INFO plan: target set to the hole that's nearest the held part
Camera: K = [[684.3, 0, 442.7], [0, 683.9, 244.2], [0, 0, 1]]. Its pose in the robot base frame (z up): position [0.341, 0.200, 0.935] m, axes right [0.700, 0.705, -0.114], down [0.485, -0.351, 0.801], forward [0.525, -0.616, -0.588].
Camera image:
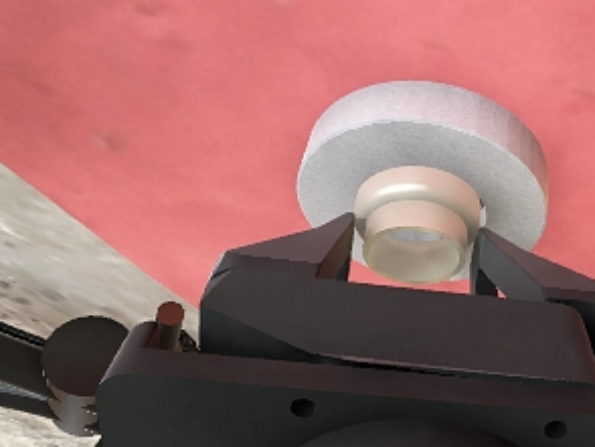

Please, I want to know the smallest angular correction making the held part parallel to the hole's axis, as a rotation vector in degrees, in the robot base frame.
[2, -4, 0]
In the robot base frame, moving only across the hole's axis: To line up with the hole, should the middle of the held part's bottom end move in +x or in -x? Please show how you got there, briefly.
Move right ≈ 1.0 mm, along [0.79, 0.61, 0.00]
Move away from the camera ≈ 13.0 mm, along [0.61, -0.79, 0.00]
x: 1.0 × 0.79 + 13.0 × 0.61 = 8.7 mm
Answer: +x
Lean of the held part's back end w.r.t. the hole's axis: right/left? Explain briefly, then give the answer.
Leading end at (418, 208)
10 mm back along its center line: (416, 234)
If it were straight, that would be at (413, 234)
The difference has a component of 2.5 px right
At about 3.4 px/mm, that's 2.5 / 3.4 = 0.7 mm
Its back end leans asin(0.7 / 10) = 4° that way, so its leading end points left
Answer: Right
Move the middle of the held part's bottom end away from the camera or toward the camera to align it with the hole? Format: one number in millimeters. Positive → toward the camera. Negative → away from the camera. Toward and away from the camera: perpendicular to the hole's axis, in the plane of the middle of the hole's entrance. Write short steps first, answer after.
Leading end at (418, 208), hole at (420, 212)
Gap along the axis ≈ 8.7 mm
Pushed straight in, it lands at (422, 186)
Its miss has a component of 26.0 px toward the camera
Scale that way ≈ 2.0 px/mm
Offset = 26.0 / 2.0 = 13.0 mm
Answer: -13.0
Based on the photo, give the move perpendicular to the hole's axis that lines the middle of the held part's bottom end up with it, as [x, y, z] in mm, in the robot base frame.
[8.7, -9.8, 0.0]
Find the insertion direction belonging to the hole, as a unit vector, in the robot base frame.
[0.00, 0.00, -1.00]
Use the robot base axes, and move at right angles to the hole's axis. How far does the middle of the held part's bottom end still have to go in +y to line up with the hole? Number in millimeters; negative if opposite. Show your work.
Move right ≈ 1.0 mm, along [0.79, 0.61, 0.00]
Move away from the camera ≈ 13.0 mm, along [0.61, -0.79, 0.00]
y: 1.0 × 0.61 + 13.0 × -0.79 = -9.7 mm
Answer: -9.7
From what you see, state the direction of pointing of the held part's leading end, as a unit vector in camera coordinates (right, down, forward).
[0.04, -0.82, 0.58]
